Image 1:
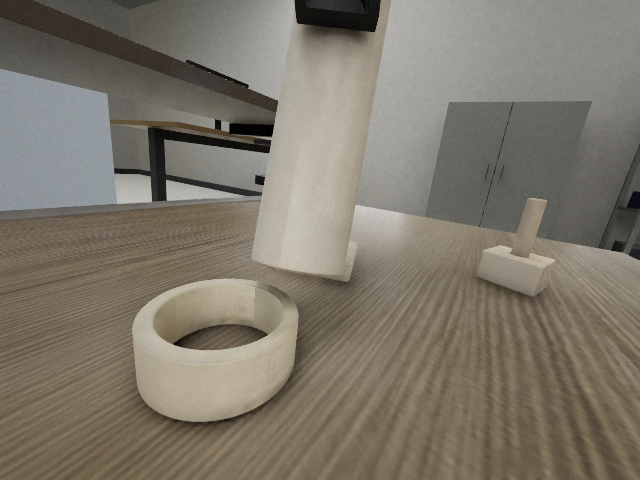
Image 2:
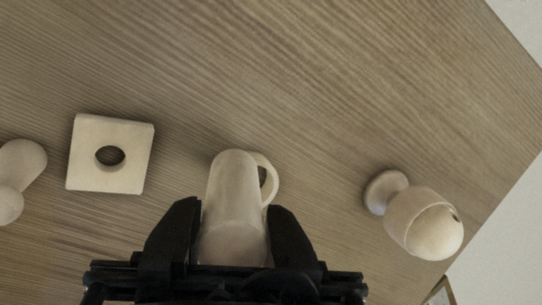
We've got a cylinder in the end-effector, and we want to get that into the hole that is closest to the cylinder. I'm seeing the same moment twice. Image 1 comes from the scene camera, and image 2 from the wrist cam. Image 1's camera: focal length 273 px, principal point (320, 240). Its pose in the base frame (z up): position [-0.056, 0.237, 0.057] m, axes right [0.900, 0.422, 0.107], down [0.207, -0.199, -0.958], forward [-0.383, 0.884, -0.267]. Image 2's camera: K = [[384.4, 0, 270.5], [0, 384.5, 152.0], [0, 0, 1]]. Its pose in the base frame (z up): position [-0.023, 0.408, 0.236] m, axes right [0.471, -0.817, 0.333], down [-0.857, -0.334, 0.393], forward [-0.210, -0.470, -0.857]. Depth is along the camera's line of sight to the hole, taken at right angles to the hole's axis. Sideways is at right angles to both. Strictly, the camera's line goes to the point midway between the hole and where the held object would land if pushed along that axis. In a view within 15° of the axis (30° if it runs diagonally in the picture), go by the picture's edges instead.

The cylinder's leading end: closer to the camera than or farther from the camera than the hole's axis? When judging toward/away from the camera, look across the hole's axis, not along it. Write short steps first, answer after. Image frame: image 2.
Image 2: leading end at (234, 170), hole at (251, 187)
Image 1: leading end at (297, 267), hole at (223, 309)
Let g be the gap along the axis, d the offset away from image 2's camera, and s the offset to the right in image 2
s ≈ -3.7 mm
In image 2 it looks -14.8 mm out along the axis: 0.55 g + 0.83 d + 0.01 s = -14.8
In image 1 it looks 11.5 mm out along the axis: 0.86 g - 0.1 d - 0.49 s = 11.5
Solving: g = 8.5 mm, d = -23.4 mm
=> closer
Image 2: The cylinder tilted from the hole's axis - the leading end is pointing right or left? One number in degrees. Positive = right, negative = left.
11
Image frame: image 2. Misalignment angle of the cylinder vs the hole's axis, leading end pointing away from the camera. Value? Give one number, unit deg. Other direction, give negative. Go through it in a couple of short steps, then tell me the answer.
Leading end at (234, 170)
50 mm back along its center line: (233, 207)
If it were straight, that would be at (258, 211)
The difference has a component of 15.0 px closer to the camera
At about 1.58 px/mm, that's 15.0 / 1.58 = 9.5 mm
Its back end leans asin(9.5 / 50) = 11° that way, so its leading end points farther from the camera
=> 11
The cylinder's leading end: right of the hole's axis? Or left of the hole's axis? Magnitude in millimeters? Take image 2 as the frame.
left, 3.7 mm
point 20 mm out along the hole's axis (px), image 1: (224, 238)
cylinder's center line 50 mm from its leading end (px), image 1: (324, 112)
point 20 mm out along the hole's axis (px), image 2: (260, 202)
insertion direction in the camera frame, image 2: [-0.33, -0.39, 0.86]
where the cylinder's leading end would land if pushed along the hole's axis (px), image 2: (230, 164)
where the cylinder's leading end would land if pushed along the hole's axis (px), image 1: (295, 291)
